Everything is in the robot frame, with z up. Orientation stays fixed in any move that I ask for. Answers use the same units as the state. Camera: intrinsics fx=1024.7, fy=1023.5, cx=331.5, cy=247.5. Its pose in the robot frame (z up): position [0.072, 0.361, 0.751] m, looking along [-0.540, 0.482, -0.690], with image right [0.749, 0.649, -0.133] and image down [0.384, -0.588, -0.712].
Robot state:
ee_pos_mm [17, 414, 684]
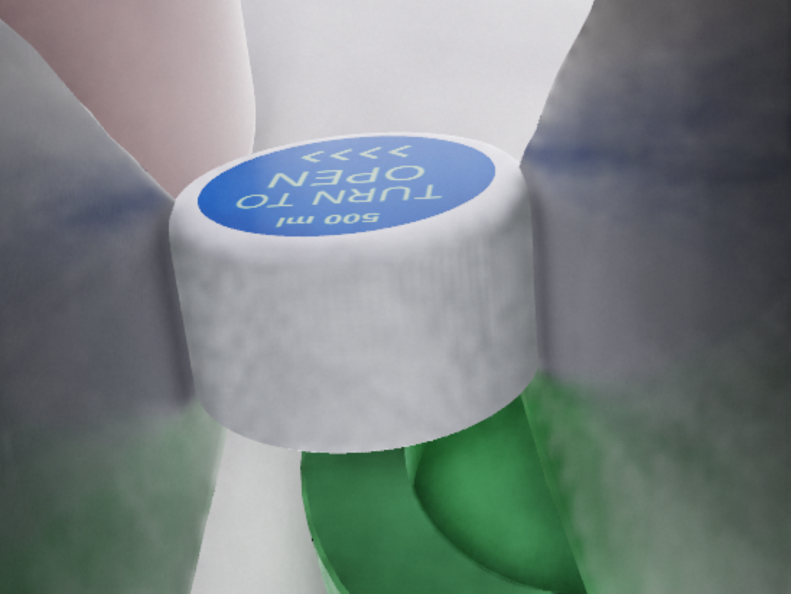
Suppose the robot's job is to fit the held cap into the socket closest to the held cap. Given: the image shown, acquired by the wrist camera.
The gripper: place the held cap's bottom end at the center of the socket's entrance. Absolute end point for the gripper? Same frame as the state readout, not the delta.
[30, 427, 667]
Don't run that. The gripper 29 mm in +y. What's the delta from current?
[0, 29, 0]
